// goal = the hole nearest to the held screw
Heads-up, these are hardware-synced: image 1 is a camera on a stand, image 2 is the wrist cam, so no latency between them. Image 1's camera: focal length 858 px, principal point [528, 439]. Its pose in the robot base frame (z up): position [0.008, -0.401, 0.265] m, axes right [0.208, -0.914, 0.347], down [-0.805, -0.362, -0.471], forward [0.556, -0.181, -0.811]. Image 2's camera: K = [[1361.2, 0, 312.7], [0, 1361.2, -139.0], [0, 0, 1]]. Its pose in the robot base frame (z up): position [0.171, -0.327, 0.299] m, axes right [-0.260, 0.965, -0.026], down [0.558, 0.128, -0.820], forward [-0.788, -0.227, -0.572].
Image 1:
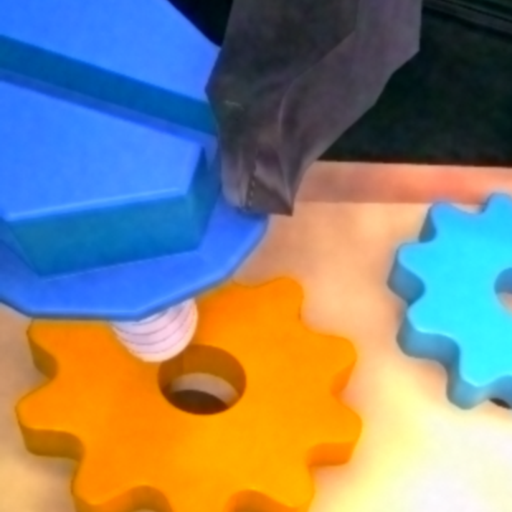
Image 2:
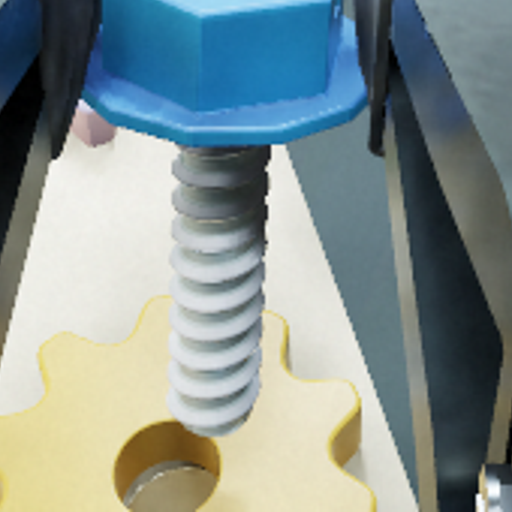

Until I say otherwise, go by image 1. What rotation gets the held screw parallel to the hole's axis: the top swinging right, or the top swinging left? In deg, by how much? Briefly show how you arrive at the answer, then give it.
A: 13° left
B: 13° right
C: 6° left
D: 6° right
Lower end at [157, 328]
50 mm back along its center line: [87, 145]
If it were straight, that would be at [156, 44]
The difference has a component of 62.5 px left
At about 11.45 px/mm, that's 62.5 / 11.45 = 5.5 mm
Its top leans asin(5.5 / 50) = 6° that way, so its lower end points right
So: D
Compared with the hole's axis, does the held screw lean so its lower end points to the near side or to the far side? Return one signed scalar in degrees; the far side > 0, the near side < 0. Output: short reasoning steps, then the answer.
Lower end at [157, 328]
50 mm back along its center line: [87, 145]
If it were straight, that would be at [156, 44]
The difference has a component of 94.0 px to the near side
At about 7.2 px/mm, that's 94.0 / 7.2 = 13.1 mm
Its top leans asin(13.1 / 50) = 15° that way, so its lower end points to the far side
So: 15
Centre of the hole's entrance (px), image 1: [202, 378]
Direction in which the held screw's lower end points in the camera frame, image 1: [-0.27, 0.22, 0.94]
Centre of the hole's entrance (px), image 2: [166, 469]
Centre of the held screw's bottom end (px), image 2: [212, 405]
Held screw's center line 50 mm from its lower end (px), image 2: [225, 35]
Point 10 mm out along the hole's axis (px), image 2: [159, 423]
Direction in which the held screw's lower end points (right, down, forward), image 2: [-0.05, 0.94, 0.33]
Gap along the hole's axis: 12.7 mm
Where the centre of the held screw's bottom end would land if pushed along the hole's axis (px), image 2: [219, 464]
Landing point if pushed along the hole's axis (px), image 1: [158, 374]
